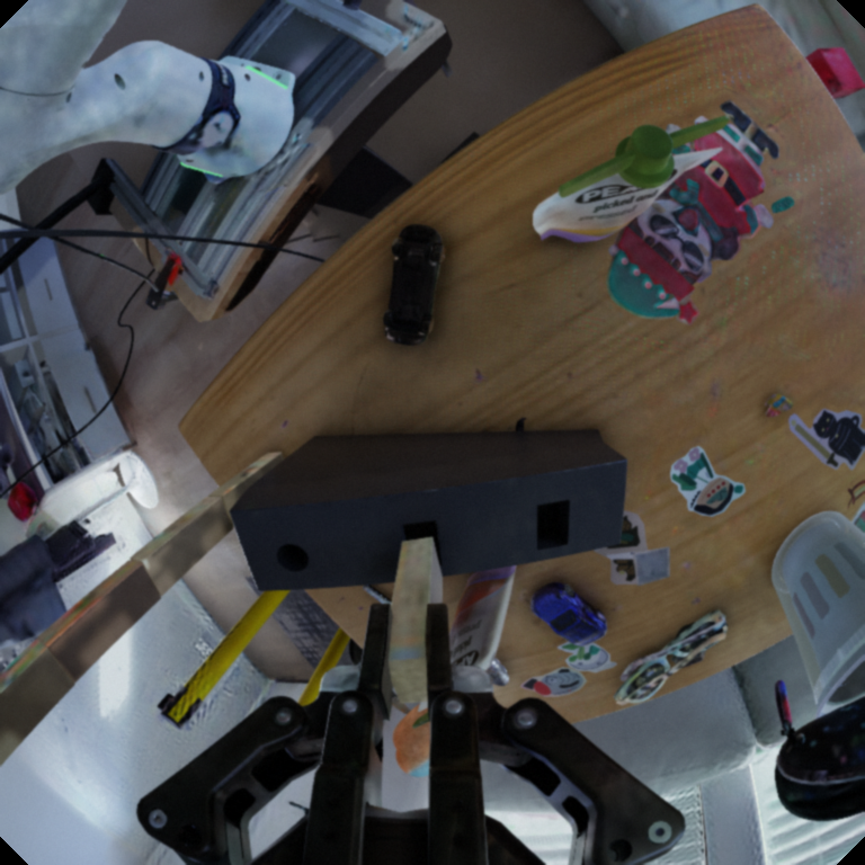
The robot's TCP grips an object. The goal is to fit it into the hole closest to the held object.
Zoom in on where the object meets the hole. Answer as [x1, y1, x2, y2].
[290, 430, 570, 710]
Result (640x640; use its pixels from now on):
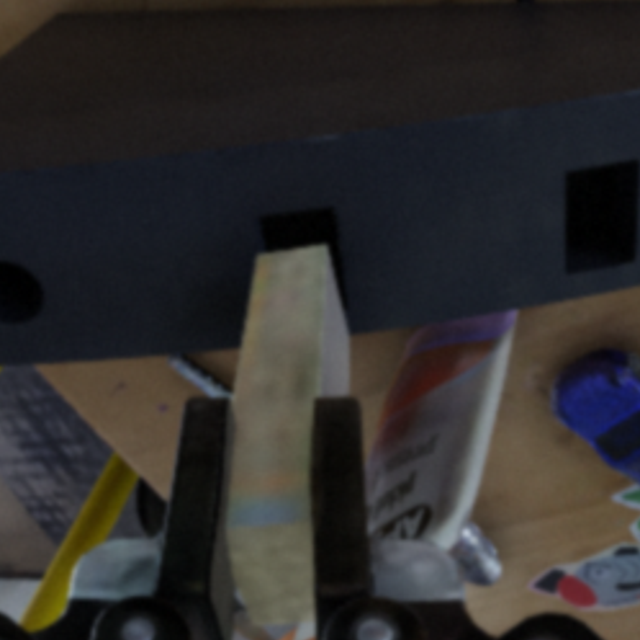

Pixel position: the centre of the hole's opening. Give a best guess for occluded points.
(302, 265)

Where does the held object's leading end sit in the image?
(304, 297)

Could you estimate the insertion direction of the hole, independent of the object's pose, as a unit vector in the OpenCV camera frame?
[-0.06, -0.29, 0.96]

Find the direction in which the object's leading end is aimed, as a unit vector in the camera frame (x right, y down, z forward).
[0.03, -0.29, 0.96]

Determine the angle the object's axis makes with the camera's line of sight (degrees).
34.8

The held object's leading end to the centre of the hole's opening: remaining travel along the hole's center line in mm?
12.6 mm

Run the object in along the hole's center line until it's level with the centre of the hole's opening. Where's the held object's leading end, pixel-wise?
(301, 265)

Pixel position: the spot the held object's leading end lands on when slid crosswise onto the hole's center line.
(304, 296)

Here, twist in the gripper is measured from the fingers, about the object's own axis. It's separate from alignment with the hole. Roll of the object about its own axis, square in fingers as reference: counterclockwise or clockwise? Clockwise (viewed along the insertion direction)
Counterclockwise

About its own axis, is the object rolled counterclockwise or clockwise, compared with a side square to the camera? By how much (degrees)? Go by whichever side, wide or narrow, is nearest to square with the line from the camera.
16.5° counterclockwise

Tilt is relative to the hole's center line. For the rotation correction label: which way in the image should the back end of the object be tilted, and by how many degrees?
Right, 5.1°

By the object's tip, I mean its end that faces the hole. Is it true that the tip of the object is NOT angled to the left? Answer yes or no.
yes

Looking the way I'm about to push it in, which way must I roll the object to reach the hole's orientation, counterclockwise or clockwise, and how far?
Clockwise, 5.0°.

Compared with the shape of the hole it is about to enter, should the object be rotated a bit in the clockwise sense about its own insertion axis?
Yes
